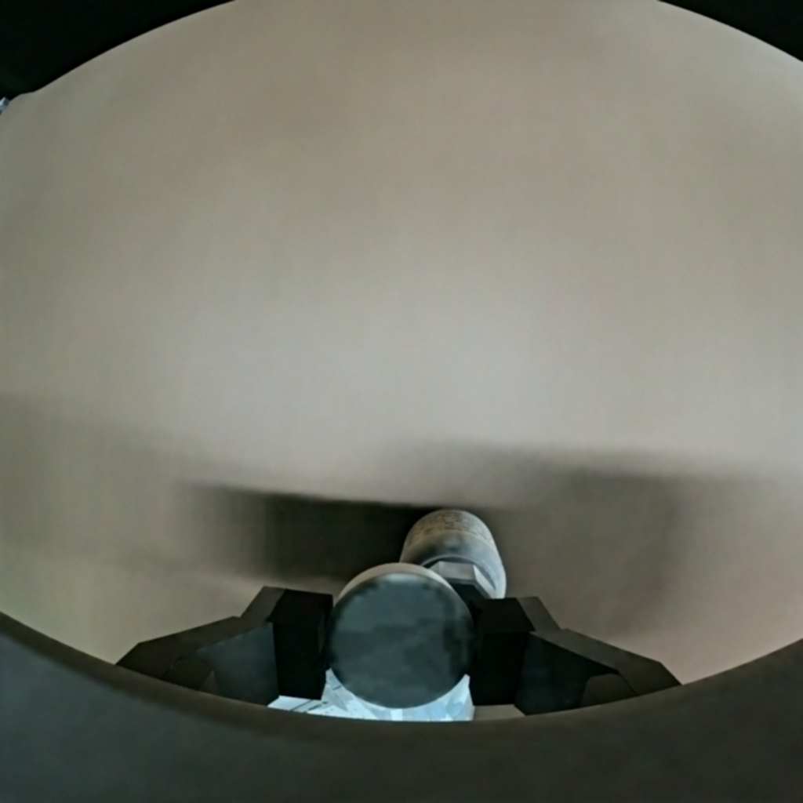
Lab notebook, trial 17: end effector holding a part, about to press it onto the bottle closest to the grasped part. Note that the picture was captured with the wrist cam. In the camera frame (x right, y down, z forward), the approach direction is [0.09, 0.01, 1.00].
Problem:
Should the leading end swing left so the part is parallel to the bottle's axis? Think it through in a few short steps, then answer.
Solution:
Leading end at (398, 625)
10 mm back along its center line: (400, 639)
If it were straight, that would be at (393, 649)
The difference has a component of 6.2 px right
At about 5.0 px/mm, that's 6.2 / 5.0 = 1.2 mm
Its tail end leans asin(1.2 / 10) = 7° that way, so its leading end points left
=> No
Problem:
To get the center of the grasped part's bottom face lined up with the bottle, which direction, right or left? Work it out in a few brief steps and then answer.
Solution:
Leading end at (398, 625), bottle at (451, 617)
Gap along the axis ≈ 13.1 mm
Pushed straight on, it lands at (403, 600)
Its miss has a component of 49.1 px left
Scale that way ≈ 3.97 px/mm
Offset = 49.1 / 3.97 = 12.4 mm
=> Right
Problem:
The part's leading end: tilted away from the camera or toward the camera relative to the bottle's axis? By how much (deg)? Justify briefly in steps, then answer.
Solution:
Leading end at (398, 625)
10 mm back along its center line: (400, 639)
If it were straight, that would be at (393, 649)
The difference has a component of 9.4 px toward the camera
At about 3.96 px/mm, that's 9.4 / 3.96 = 2.4 mm
Its tail end leans asin(2.4 / 10) = 14° that way, so its leading end points away from the camera
=> Away, 14 degrees
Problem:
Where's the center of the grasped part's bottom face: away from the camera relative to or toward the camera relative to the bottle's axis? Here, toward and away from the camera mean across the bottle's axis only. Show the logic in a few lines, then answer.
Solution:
Leading end at (398, 625), bottle at (451, 617)
Gap along the axis ≈ 13.1 mm
Pushed straight on, it lands at (403, 600)
Its miss has a component of 13.6 px toward the camera
Scale that way ≈ 3.37 px/mm
Offset = 13.6 / 3.37 = 4.0 mm
=> Toward
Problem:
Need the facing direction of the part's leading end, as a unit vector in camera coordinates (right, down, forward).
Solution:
[-0.04, 0.24, 0.97]
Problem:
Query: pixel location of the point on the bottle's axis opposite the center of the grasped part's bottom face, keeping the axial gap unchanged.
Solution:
(452, 644)
